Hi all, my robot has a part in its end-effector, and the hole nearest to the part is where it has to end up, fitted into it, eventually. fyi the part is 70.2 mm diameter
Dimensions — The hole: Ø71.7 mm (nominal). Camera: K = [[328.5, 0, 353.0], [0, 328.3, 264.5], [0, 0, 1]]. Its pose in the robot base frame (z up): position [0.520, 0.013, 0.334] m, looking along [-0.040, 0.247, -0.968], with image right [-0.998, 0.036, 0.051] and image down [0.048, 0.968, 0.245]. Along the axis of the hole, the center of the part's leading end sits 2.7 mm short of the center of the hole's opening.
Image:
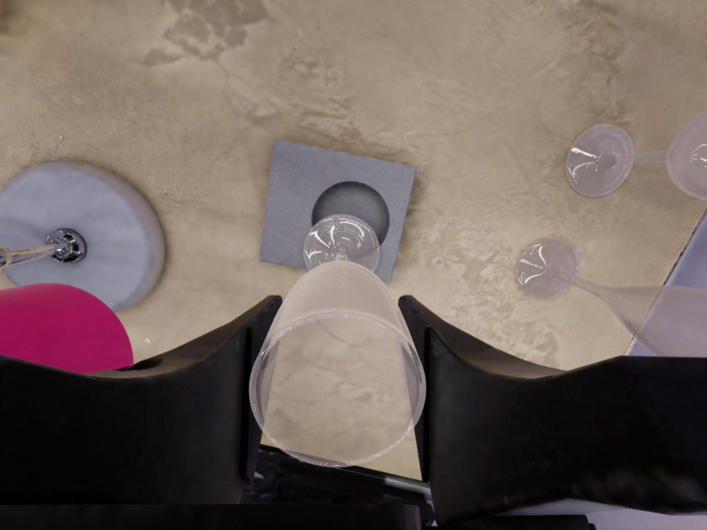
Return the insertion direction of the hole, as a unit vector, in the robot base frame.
[0.00, 0.00, -1.00]
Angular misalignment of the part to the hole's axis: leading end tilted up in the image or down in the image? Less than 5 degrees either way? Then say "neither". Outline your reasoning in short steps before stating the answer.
Leading end at (341, 252)
50 mm back along its center line: (341, 265)
If it were straight, that would be at (342, 265)
The difference has a component of 0.2 px up in the image
At about 1.25 px/mm, that's 0.2 / 1.25 = 0.2 mm
Its rear end leans asin(0.2 / 50) = 0° that way
So: neither
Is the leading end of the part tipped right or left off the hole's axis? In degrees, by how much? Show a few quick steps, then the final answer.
Leading end at (341, 252)
50 mm back along its center line: (341, 265)
If it were straight, that would be at (342, 265)
The difference has a component of 1.7 px left
At about 1.29 px/mm, that's 1.7 / 1.29 = 1.3 mm
Its rear end leans asin(1.3 / 50) = 1° that way, so its leading end points right
So: 1 degree right
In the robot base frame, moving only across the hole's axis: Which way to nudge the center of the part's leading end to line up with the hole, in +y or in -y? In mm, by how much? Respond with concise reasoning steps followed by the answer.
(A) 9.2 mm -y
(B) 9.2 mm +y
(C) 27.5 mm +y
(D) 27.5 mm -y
Move right ≈ 8.2 mm, along [-1.00, 0.04, 0.00]
Move down in the image ≈ -27.8 mm, along [0.04, 1.00, 0.00]
y: 8.2 × 0.04 + -27.8 × 1.0 = -27.5 mm
So: D
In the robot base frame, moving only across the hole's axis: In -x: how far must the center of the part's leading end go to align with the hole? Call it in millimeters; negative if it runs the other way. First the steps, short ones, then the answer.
Move right ≈ 8.2 mm, along [-1.00, 0.04, 0.00]
Move down in the image ≈ -27.8 mm, along [0.04, 1.00, 0.00]
x: 8.2 × -1.0 + -27.8 × 0.04 = -9.3 mm
So: 9.3
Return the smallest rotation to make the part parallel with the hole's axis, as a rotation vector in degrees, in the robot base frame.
[0, -2, 0]
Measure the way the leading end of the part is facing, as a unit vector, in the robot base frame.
[-0.03, 0.00, -1.00]
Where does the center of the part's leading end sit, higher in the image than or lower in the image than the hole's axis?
lower
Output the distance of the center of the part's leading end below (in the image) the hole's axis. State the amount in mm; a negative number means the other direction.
27.8
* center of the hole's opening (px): (350, 221)
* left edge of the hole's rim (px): (311, 221)
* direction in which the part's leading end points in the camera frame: [-0.02, -0.24, 0.97]
